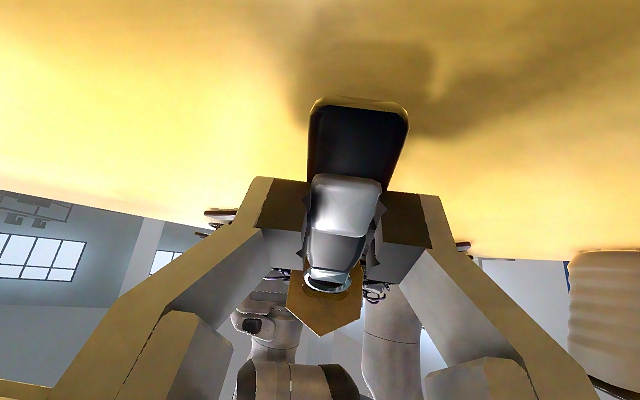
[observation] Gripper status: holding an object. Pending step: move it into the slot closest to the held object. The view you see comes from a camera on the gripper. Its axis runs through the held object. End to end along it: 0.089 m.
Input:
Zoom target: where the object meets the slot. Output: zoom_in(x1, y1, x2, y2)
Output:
zoom_in(190, 140, 450, 400)
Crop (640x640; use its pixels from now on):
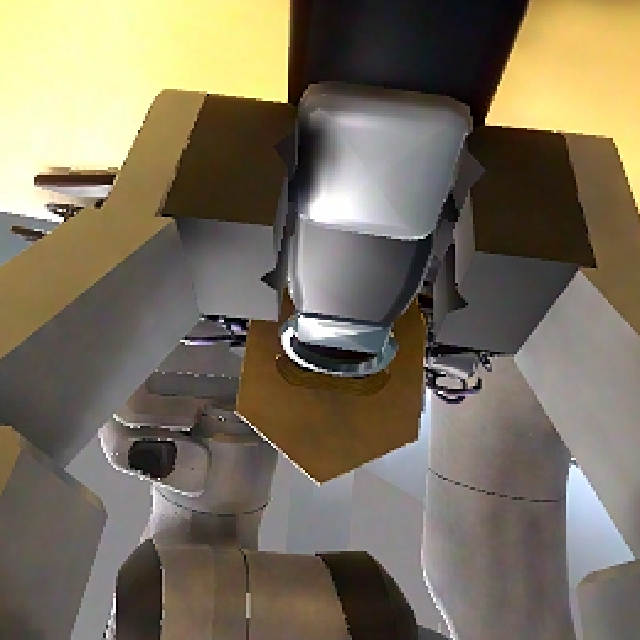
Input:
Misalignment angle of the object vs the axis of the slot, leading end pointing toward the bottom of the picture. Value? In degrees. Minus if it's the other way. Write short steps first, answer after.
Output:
Leading end at (332, 369)
50 mm back along its center line: (363, 216)
If it were straight, that would be at (329, 412)
The difference has a component of 195.7 px toward the top of the picture
At about 8.84 px/mm, that's 195.7 / 8.84 = 22.1 mm
Its tail end leans asin(22.1 / 50) = 26° that way, so its leading end points toward the bottom of the picture
So: 26
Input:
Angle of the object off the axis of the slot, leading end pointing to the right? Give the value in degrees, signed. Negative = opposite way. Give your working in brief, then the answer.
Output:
Leading end at (332, 369)
50 mm back along its center line: (363, 216)
If it were straight, that would be at (329, 412)
The difference has a component of 37.2 px to the right
At about 8.52 px/mm, that's 37.2 / 8.52 = 4.4 mm
Its tail end leans asin(4.4 / 50) = 5° that way, so its leading end points to the left
So: -5
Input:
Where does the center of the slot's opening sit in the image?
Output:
(332, 368)
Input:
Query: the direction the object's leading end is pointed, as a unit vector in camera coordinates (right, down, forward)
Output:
[-0.06, 0.68, 0.73]
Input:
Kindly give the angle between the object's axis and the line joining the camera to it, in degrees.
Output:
22°
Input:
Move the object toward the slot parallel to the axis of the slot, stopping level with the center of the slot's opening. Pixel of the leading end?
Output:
(332, 368)
